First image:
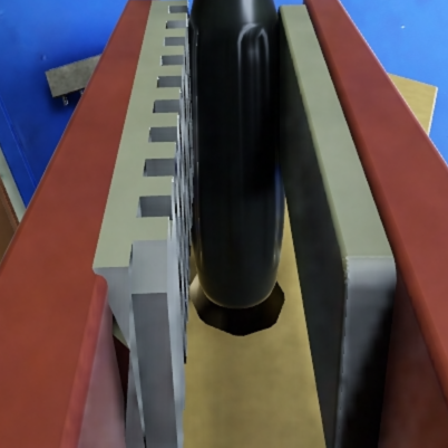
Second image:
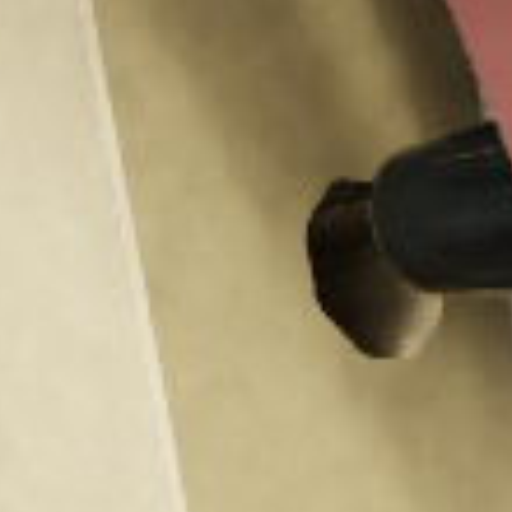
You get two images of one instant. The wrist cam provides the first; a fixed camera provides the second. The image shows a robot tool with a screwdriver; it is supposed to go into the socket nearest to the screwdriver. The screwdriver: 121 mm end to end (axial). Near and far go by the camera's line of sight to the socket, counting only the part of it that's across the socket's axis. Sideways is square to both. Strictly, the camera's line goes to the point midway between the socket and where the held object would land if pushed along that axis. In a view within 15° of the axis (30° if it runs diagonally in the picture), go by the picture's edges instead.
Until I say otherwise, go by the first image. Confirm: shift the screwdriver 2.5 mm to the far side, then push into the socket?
Not yet. Swing the screwdriver's tail end 8 deg right and 6 deg to the near side, pivoting on its leading end. Then make that move, and slide it straight in.
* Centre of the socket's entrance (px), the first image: (237, 293)
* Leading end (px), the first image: (237, 289)
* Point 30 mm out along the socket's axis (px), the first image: (269, 105)
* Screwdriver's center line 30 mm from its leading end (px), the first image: (234, 72)
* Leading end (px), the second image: (400, 225)
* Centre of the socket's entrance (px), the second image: (376, 270)
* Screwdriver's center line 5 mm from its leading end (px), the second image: (459, 216)
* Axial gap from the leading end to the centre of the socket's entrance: 3.6 mm
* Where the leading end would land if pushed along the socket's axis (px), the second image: (365, 235)
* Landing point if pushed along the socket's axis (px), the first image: (234, 308)
